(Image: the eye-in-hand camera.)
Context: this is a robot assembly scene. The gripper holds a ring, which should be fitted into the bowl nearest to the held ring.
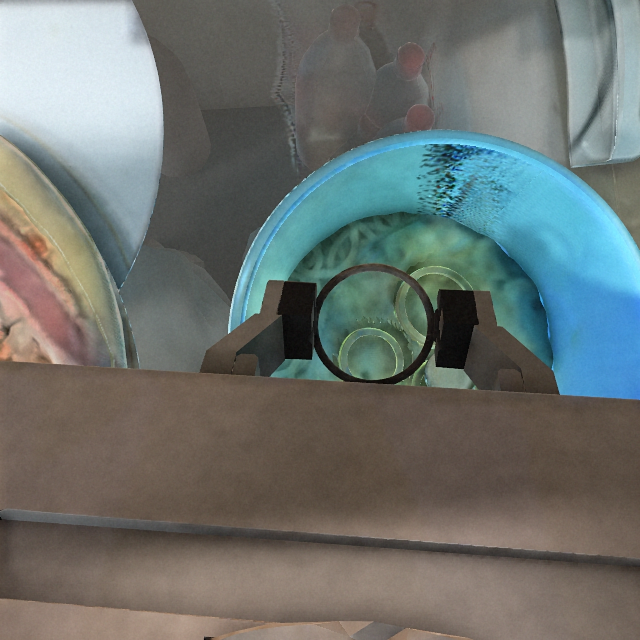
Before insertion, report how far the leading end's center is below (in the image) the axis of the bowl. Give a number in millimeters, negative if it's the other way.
-1
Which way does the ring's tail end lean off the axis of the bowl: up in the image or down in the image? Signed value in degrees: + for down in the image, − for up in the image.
9
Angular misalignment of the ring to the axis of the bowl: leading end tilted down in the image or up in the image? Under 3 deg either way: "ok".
Up
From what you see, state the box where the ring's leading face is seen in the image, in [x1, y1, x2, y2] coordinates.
[311, 264, 434, 387]
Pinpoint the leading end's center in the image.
(372, 325)
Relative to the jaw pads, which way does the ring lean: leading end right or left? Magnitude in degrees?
Unclear from this view: probably between 4 deg left and 25 deg right. I'd look again from closer, or from another side.
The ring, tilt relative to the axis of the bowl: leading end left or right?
Right
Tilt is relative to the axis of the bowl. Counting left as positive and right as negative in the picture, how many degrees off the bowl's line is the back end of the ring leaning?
6°
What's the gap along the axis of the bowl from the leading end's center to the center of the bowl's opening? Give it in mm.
36 mm
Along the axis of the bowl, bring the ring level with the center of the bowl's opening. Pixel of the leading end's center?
(359, 335)
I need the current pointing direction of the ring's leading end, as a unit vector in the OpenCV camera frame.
[0.07, -0.04, 1.00]
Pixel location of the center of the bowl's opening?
(450, 339)
